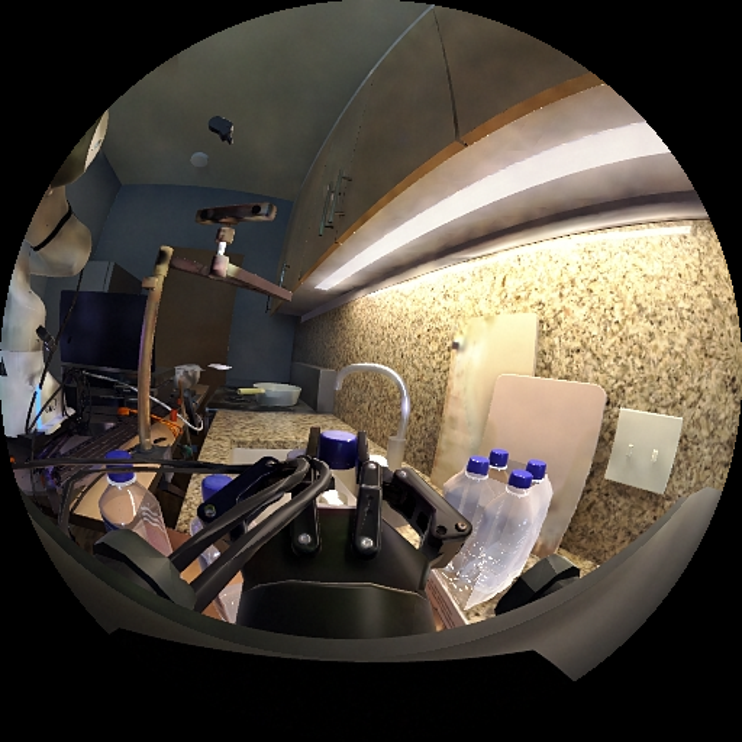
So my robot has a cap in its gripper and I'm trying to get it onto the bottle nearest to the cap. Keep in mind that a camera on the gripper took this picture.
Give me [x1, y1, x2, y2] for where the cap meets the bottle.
[250, 400, 400, 550]
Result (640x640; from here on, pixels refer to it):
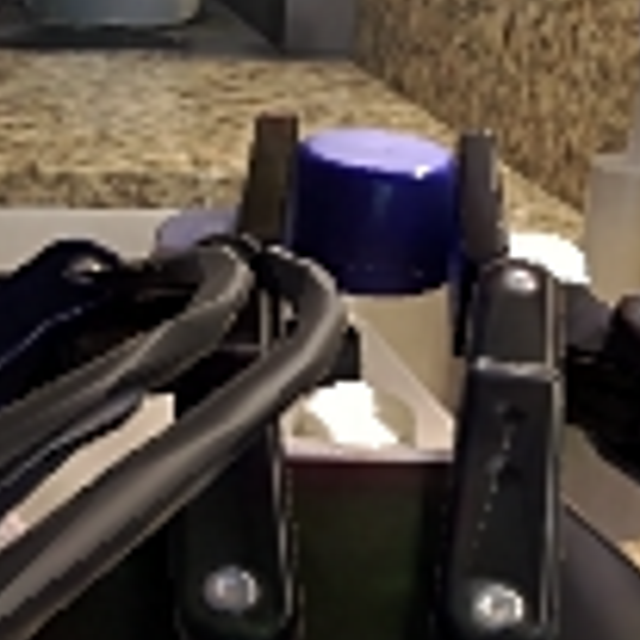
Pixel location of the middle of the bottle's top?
(355, 413)
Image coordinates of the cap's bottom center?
(367, 267)
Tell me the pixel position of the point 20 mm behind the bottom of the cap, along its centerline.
(377, 158)
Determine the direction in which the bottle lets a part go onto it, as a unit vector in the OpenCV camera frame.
[-0.11, 0.99, 0.03]
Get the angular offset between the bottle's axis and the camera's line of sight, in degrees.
59 degrees
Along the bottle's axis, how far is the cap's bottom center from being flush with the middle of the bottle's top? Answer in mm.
37 mm
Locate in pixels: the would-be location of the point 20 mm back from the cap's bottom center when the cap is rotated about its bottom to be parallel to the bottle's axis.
(377, 159)
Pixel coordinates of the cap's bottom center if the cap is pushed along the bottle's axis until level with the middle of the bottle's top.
(353, 443)
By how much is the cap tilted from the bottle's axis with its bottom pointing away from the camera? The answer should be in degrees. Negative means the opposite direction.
-2
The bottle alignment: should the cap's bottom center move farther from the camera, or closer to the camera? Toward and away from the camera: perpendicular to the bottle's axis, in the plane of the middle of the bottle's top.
farther
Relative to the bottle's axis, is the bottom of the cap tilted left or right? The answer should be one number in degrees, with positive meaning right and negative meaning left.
0
